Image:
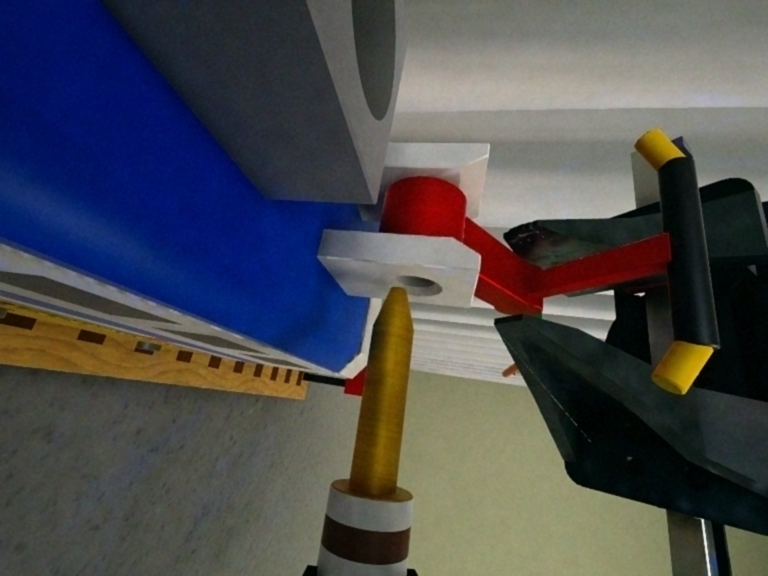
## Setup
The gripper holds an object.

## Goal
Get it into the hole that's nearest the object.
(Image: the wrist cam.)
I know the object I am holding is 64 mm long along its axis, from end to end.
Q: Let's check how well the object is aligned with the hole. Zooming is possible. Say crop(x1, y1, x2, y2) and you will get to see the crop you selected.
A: crop(250, 220, 510, 480)
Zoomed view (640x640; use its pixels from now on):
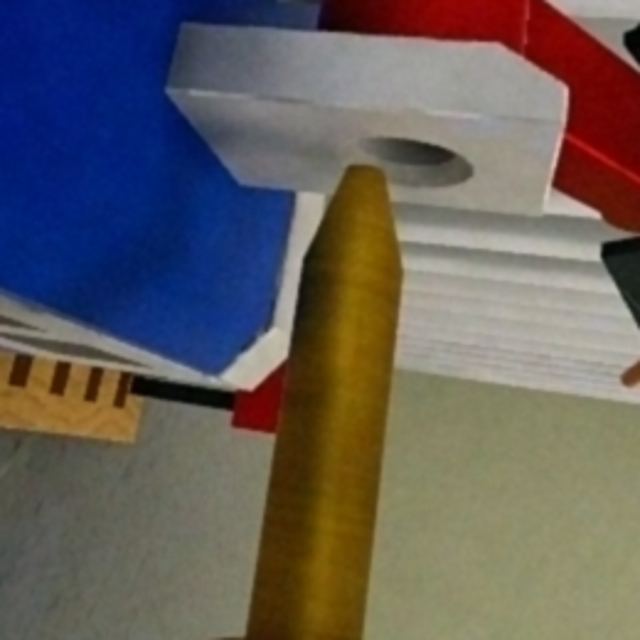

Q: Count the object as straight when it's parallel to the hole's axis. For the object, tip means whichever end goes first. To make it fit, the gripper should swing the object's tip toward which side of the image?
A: Right

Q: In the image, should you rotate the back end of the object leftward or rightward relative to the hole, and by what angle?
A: Leftward, 2.5°
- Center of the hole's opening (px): (404, 162)
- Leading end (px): (365, 171)
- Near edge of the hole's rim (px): (409, 140)
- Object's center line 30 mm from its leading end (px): (312, 572)
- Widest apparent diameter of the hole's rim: 124 px
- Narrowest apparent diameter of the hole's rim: 41 px
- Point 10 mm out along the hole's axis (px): (385, 280)
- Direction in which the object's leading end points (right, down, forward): [0.14, -0.93, 0.33]
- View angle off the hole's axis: 70.5°
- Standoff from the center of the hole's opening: 1.4 mm
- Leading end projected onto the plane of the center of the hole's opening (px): (368, 154)
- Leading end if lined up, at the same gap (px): (402, 178)
